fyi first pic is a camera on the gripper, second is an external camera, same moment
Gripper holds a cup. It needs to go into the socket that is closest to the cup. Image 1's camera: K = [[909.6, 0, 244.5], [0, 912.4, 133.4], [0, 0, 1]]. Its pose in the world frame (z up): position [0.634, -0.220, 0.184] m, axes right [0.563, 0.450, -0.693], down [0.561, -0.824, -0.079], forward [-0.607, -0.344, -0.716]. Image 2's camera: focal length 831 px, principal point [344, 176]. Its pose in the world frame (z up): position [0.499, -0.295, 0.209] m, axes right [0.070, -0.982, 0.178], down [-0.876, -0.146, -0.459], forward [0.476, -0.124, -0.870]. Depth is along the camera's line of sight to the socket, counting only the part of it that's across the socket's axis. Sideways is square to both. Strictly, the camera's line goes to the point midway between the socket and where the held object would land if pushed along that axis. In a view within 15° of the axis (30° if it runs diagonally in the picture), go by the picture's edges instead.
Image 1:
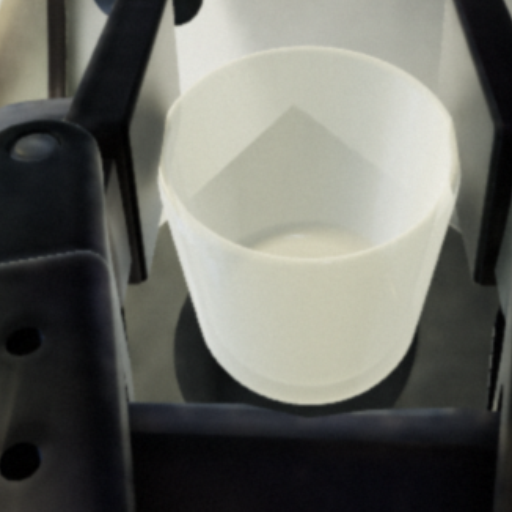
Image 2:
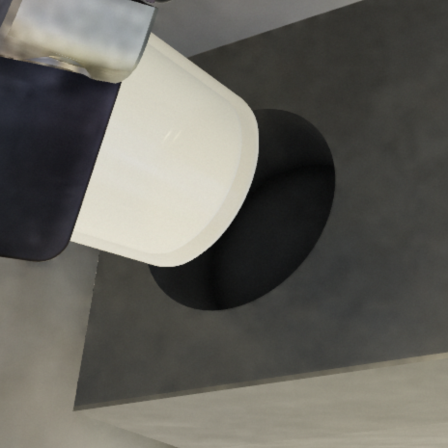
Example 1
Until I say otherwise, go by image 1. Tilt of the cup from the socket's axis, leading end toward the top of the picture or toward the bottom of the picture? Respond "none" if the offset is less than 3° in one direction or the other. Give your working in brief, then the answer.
Leading end at [306, 313]
30 mm back along its center line: [307, 186]
If it were straight, that would be at [251, 223]
The difference has a component of 33.5 px toward the top of the picture
At about 6.49 px/mm, that's 33.5 / 6.49 = 5.2 mm
Its tail end leans asin(5.2 / 30) = 10° that way, so its leading end points toward the bottom of the picture
=> down
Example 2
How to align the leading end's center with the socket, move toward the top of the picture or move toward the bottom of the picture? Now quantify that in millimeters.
0.5 mm down
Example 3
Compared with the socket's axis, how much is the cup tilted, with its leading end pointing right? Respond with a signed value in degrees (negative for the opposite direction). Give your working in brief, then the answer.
Leading end at [306, 313]
30 mm back along its center line: [307, 186]
If it were straight, that would be at [251, 223]
The difference has a component of 54.1 px right
At about 7.32 px/mm, that's 54.1 / 7.32 = 7.4 mm
Its tail end leans asin(7.4 / 30) = 14° that way, so its leading end points left
=> -14
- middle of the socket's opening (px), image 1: [291, 332]
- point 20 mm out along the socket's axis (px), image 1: [256, 281]
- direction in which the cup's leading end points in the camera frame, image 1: [0.05, 0.71, 0.71]
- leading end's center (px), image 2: [203, 183]
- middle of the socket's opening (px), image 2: [235, 204]
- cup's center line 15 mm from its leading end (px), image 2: [134, 149]
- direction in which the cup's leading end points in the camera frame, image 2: [0.68, 0.40, 0.61]
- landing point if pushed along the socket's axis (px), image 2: [221, 197]
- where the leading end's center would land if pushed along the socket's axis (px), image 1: [315, 327]
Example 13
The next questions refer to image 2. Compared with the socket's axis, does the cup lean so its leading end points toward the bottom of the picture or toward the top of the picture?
up
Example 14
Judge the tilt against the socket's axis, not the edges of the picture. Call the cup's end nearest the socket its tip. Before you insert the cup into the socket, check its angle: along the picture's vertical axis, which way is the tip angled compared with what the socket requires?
Up
